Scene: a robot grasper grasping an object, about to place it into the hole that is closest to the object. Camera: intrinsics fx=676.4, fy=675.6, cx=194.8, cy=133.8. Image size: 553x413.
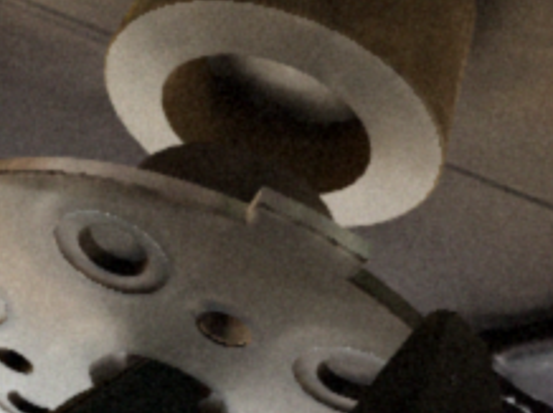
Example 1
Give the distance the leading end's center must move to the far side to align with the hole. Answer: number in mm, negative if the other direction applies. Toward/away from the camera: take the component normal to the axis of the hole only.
1
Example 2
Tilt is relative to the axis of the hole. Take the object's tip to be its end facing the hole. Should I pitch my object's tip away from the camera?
No.
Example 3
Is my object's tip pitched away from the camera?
Yes.
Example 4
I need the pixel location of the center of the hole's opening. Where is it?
(261, 132)
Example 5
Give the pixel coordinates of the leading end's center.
(229, 223)
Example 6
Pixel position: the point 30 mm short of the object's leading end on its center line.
(182, 339)
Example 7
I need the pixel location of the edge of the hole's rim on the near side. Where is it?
(287, 65)
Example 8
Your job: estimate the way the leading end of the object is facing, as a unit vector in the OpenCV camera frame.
[0.33, -0.63, 0.70]
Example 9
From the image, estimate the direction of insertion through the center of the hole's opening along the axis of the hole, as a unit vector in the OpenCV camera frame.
[0.36, -0.77, 0.53]
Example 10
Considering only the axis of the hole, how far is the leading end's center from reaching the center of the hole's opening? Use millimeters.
26 mm
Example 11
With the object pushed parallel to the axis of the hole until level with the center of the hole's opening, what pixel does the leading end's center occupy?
(266, 131)
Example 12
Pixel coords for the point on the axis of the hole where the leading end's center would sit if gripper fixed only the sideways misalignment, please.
(224, 223)
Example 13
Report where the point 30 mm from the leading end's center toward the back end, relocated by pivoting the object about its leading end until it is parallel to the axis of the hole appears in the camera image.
(177, 351)
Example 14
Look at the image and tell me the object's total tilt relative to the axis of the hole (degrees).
12.9 degrees
